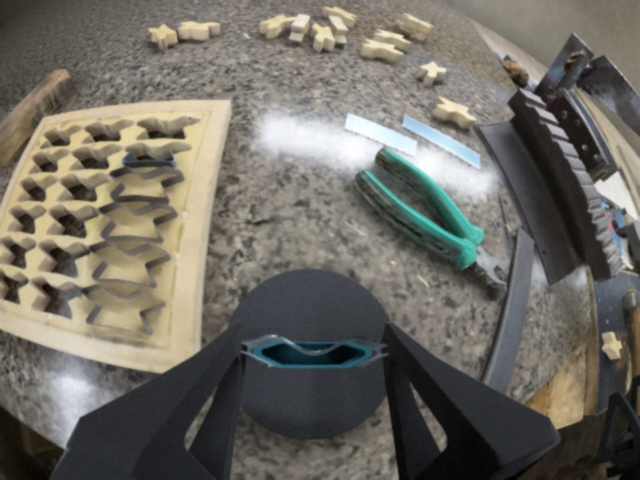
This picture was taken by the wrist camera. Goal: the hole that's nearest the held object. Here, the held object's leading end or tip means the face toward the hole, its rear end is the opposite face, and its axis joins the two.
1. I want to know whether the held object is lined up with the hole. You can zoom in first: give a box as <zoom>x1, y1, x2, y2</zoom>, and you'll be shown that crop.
<zoom>230, 220, 470, 460</zoom>
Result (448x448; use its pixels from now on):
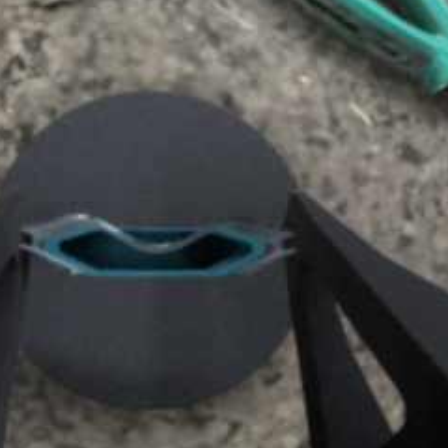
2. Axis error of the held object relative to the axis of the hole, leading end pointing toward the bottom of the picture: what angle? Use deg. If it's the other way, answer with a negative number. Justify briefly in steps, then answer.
Leading end at (156, 252)
20 mm back along its center line: (157, 247)
If it were straight, that would be at (173, 256)
The difference has a component of 8.6 px toward the top of the picture
At about 4.62 px/mm, that's 8.6 / 4.62 = 1.9 mm
Its rear end leans asin(1.9 / 20) = 5° that way, so its leading end points toward the bottom of the picture
=> 5
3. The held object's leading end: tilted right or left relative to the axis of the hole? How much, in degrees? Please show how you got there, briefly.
Leading end at (156, 252)
20 mm back along its center line: (157, 247)
If it were straight, that would be at (173, 256)
The difference has a component of 15.0 px left
At about 4.68 px/mm, that's 15.0 / 4.68 = 3.2 mm
Its rear end leans asin(3.2 / 20) = 9° that way, so its leading end points right
=> 9° right
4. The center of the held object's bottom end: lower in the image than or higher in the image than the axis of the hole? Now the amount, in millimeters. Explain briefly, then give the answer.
Leading end at (156, 252), hole at (158, 252)
Gap along the axis ≈ 32.9 mm
Pushed straight in, it lands at (138, 247)
Its miss has a component of 4.4 px toward the top of the picture
Scale that way ≈ 3.14 px/mm
Offset = 4.4 / 3.14 = 1.4 mm
=> 1.4 mm higher
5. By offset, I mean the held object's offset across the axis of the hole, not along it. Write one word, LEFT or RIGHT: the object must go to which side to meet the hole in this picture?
RIGHT
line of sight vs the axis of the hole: 10°
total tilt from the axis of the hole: 11°
